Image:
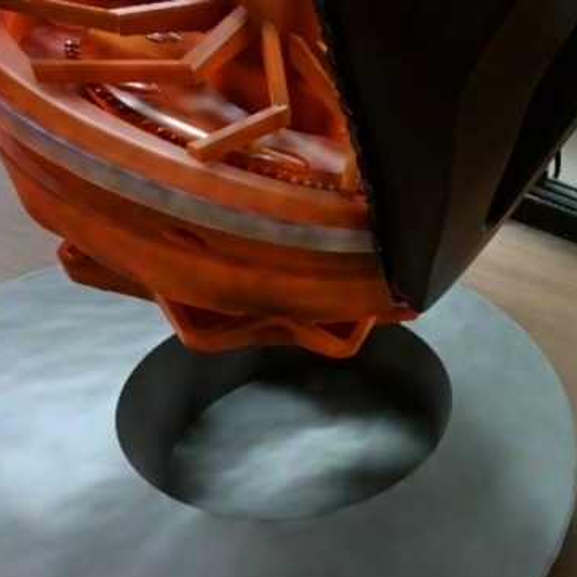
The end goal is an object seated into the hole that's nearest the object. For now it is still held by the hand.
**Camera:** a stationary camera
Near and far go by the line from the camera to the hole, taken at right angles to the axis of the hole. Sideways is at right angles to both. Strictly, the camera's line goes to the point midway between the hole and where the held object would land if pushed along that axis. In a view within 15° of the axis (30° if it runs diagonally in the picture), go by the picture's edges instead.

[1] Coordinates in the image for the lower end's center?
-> (280, 252)
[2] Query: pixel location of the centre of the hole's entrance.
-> (313, 384)
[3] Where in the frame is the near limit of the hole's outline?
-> (331, 511)
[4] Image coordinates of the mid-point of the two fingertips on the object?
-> (289, 186)
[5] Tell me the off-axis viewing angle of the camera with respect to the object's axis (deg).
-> 53.5°
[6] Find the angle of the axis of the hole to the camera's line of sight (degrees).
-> 42.8°
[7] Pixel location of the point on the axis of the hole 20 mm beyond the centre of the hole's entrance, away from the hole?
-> (304, 297)
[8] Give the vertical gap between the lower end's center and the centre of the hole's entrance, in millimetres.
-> 19.7 mm
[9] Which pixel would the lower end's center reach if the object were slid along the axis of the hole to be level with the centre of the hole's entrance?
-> (293, 339)
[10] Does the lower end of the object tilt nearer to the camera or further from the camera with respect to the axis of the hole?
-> Further
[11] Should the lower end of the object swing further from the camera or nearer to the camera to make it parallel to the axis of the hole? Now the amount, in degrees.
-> Nearer, 6.0°
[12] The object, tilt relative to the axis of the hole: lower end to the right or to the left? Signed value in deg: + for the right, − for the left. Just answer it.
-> -6.4
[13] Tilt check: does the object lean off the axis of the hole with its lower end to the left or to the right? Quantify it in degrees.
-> Left, 6.4°
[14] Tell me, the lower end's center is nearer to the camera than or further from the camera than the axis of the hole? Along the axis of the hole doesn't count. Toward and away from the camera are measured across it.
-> Further
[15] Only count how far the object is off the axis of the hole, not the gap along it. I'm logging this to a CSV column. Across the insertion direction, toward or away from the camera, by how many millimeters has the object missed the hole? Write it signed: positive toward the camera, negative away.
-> -13.0
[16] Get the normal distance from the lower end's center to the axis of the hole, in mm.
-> 13.3 mm
